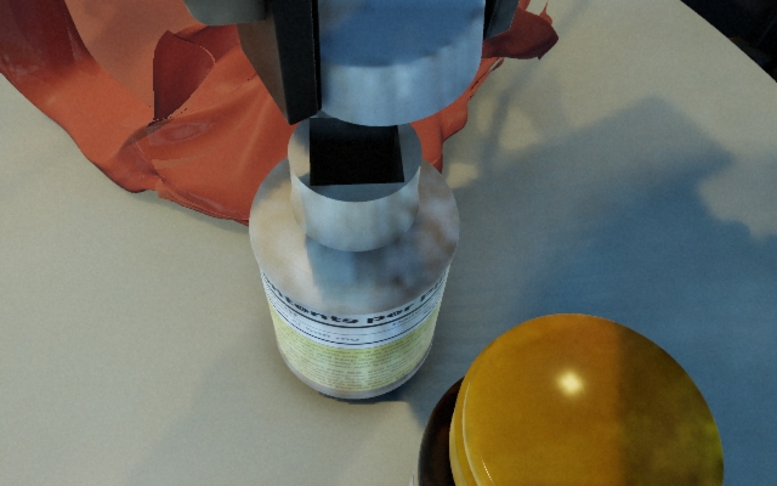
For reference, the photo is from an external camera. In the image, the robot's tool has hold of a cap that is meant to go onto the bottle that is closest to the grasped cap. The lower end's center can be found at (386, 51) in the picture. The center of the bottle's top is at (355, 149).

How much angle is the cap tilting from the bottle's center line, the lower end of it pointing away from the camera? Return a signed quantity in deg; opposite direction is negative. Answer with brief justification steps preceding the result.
If it were straight, the cap would be seen about 52° from end-on
It's seen about 46° from end-on
Its back end leans 52 - 46 = 6° towards the camera, so its lower end points away from the camera
=> 6
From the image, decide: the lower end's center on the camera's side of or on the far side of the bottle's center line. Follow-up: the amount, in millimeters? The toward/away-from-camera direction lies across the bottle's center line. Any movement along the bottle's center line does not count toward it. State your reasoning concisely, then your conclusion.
Lower end at (386, 51), bottle at (355, 149)
Gap along the axis ≈ 21.7 mm
Pushed straight on, it lands at (382, 126)
Its miss has a component of 24.1 px away from the camera
Scale that way ≈ 3.11 px/mm
Offset = 24.1 / 3.11 = 7.7 mm
=> Far side, 7.7 mm
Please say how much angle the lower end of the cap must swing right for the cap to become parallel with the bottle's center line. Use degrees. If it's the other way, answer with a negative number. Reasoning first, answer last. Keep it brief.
Lower end at (386, 51)
10 mm back along its center line: (381, 12)
If it were straight, that would be at (388, 8)
The difference has a component of 6.8 px left
At about 5.15 px/mm, that's 6.8 / 5.15 = 1.3 mm
Its back end leans asin(1.3 / 10) = 7° that way, so its lower end points right
=> -7
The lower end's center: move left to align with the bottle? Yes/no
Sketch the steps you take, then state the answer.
Lower end at (386, 51), bottle at (355, 149)
Gap along the axis ≈ 21.7 mm
Pushed straight on, it lands at (382, 126)
Its miss has a component of 26.5 px right
Scale that way ≈ 4.26 px/mm
Offset = 26.5 / 4.26 = 6.2 mm
=> Yes
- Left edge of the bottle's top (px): (287, 147)
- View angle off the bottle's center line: 43 degrees
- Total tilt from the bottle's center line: 10 degrees
